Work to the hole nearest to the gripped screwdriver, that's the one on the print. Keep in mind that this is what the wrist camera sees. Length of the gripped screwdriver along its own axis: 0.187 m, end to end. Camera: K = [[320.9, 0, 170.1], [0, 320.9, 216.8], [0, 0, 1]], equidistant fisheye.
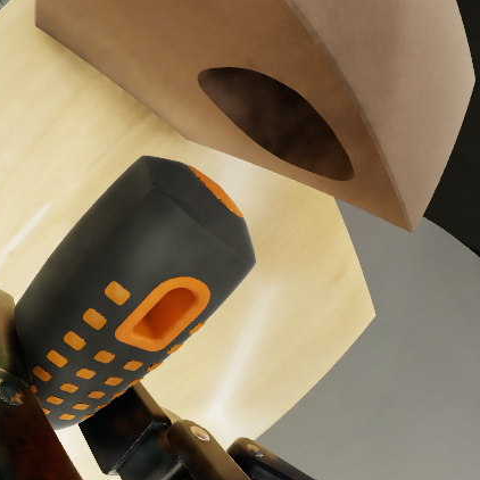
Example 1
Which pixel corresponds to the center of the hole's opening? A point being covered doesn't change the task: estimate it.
(273, 126)
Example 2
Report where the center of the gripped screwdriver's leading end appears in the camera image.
(219, 185)
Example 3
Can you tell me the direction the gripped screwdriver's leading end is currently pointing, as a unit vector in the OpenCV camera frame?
[0.66, -0.72, -0.22]
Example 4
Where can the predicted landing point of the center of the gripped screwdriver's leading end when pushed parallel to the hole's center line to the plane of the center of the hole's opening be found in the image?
(268, 115)
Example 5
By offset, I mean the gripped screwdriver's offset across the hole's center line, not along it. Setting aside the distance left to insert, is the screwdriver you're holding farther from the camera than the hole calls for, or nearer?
Nearer
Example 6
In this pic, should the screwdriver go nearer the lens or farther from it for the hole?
Farther
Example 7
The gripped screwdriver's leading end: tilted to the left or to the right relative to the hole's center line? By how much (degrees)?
8° right
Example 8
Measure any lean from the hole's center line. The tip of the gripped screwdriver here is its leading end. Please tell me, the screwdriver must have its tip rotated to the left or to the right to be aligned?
To the left.
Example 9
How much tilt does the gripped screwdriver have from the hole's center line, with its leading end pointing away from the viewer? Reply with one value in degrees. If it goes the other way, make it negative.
-8
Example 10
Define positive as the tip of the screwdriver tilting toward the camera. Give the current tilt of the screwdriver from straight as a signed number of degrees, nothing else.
8
